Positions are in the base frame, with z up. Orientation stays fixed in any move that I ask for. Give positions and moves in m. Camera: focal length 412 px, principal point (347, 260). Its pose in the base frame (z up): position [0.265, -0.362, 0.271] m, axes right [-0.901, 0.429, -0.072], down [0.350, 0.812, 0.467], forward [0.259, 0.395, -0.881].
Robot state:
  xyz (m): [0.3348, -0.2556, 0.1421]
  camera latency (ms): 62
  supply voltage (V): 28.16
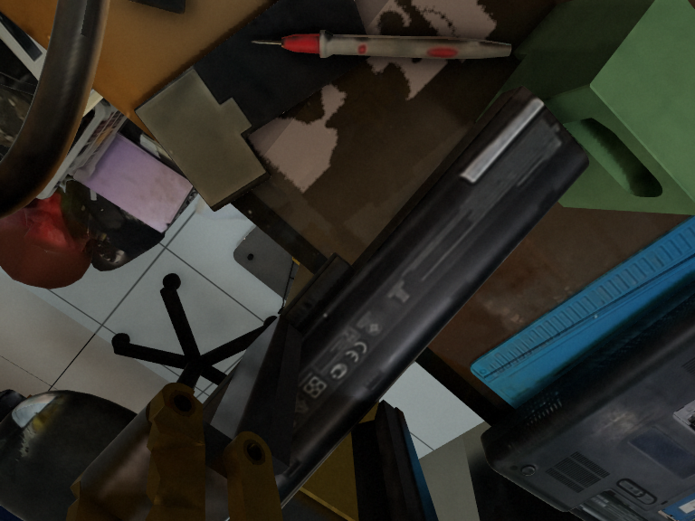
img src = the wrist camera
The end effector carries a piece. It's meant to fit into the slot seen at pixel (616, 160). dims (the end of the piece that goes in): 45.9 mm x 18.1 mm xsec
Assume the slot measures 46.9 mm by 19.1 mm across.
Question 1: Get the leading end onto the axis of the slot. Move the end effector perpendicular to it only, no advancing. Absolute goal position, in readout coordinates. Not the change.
[0.3200, -0.2344, 0.1523]

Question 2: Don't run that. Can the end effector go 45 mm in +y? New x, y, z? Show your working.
Now at [0.3348, -0.2556, 0.1421]
Move by [0.0000, 0.0450, 0.0000]
x: 0.3348 + 0.0000 = 0.3348
y: -0.2556 + 0.0450 = -0.2106
z: 0.1421 + 0.0000 = 0.1421
Answer: [0.3348, -0.2106, 0.1421]
